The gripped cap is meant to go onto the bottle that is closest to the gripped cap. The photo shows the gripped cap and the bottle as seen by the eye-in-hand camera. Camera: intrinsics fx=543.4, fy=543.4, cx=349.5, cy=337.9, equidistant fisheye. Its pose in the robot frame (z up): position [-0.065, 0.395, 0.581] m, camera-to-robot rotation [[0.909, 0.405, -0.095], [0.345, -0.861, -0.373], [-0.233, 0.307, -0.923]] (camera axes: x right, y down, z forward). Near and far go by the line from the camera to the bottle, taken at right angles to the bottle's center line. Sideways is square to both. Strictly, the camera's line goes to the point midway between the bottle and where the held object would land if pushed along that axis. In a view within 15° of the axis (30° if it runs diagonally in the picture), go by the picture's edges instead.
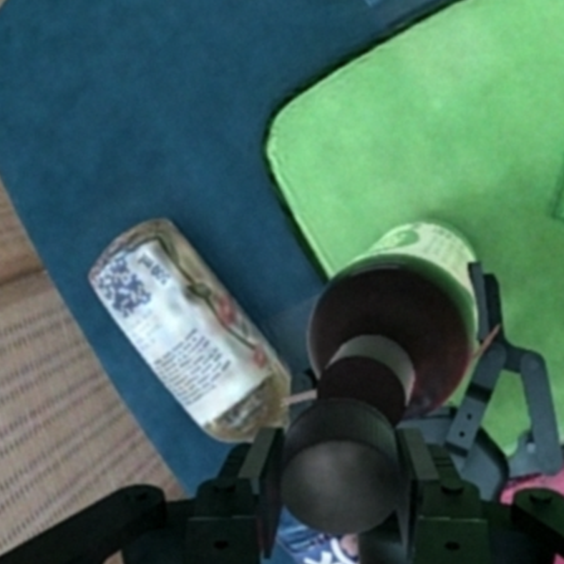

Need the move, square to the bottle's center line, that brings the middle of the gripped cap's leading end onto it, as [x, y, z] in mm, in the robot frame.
[-0.4, 11.6, 0.0]

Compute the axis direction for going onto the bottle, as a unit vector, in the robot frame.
[0.00, 0.00, -1.00]

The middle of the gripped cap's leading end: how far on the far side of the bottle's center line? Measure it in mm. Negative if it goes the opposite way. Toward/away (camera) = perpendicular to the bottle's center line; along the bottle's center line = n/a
11.5

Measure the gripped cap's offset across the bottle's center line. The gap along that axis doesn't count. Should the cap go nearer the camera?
Yes

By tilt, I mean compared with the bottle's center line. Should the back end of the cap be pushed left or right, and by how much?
Left, 13.8°

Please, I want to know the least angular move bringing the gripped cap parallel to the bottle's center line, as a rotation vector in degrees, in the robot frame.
[3, -14, 0]

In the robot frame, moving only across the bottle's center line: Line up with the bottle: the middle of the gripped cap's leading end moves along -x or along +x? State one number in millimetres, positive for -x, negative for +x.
0.4

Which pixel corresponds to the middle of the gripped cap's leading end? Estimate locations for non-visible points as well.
[340, 446]

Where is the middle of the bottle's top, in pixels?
[360, 399]

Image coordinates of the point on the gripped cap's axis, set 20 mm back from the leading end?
[339, 485]

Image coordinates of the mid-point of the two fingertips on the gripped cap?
[339, 467]

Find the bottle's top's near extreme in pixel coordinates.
[380, 360]

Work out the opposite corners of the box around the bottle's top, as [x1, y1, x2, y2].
[316, 355, 405, 439]

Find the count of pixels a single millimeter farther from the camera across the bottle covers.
2.9

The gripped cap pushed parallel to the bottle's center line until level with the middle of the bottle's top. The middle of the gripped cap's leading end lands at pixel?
[348, 429]
